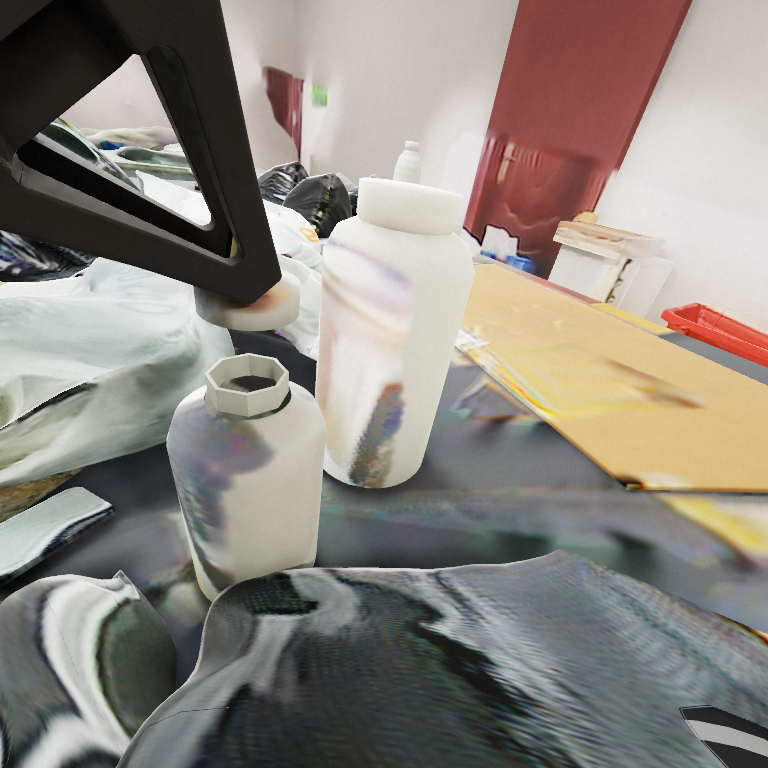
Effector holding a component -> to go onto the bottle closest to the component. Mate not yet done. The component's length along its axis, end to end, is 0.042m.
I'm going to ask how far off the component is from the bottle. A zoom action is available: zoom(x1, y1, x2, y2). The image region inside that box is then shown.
zoom(170, 260, 330, 420)
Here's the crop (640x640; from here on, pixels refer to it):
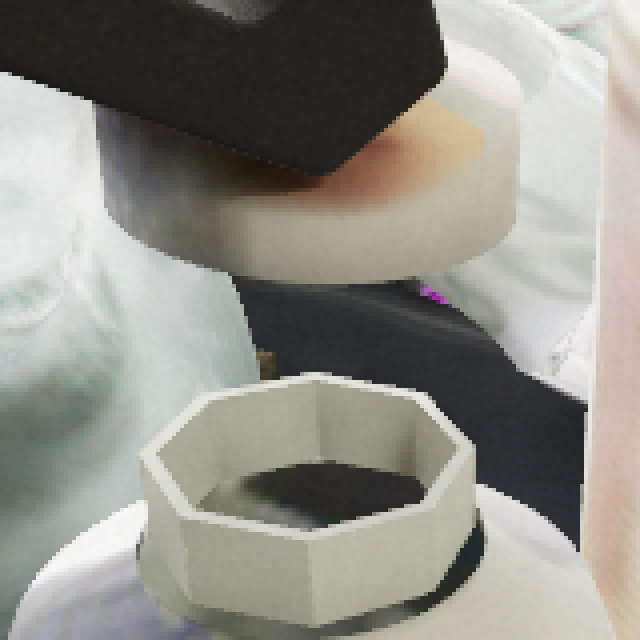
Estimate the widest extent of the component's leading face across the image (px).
411 px
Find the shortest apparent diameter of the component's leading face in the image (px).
157 px
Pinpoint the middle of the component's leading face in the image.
(319, 204)
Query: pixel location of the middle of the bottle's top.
(311, 449)
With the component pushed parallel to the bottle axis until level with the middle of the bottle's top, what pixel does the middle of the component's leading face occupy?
(331, 413)
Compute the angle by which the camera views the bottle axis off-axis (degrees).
58°
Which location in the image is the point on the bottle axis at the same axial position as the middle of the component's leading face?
(297, 234)
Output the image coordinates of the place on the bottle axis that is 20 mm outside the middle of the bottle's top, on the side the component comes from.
(299, 268)
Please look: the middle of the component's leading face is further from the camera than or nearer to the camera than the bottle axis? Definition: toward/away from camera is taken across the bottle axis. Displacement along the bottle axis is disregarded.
further
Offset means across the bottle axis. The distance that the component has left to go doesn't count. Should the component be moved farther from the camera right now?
No
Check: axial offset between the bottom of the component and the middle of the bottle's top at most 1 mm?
no
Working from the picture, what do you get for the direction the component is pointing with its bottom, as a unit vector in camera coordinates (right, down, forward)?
[-0.17, 0.83, 0.54]
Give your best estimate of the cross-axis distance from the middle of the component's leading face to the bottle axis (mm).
7.2 mm
